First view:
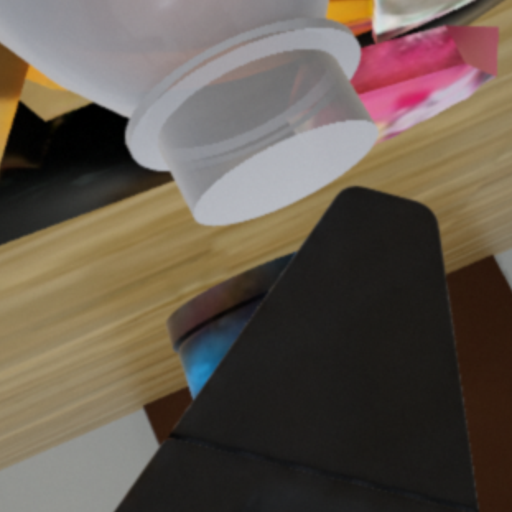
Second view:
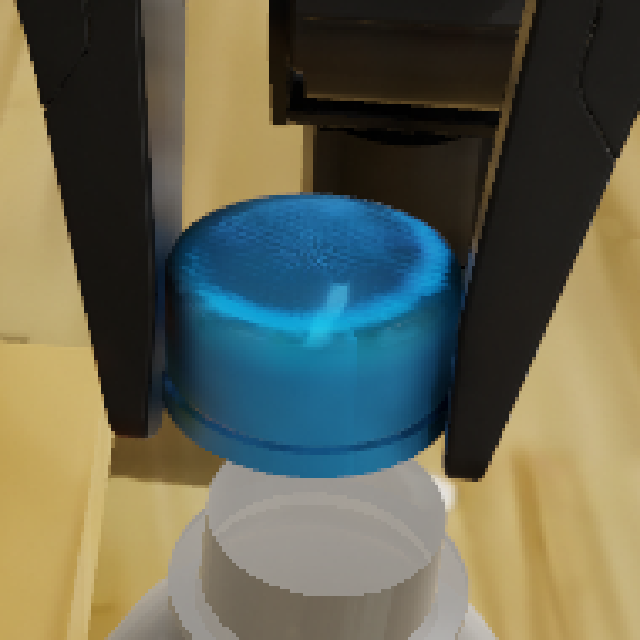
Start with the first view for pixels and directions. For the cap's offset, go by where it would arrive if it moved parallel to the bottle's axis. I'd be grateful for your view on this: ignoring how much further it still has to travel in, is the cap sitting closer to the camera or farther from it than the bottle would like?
farther

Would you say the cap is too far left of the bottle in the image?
Yes

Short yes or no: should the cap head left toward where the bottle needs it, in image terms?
No

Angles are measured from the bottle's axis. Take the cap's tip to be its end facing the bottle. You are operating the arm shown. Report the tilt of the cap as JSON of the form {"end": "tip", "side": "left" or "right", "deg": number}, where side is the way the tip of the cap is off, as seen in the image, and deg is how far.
{"end": "tip", "side": "right", "deg": 5.1}

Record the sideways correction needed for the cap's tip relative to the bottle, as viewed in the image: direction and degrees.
Left, 5.1°
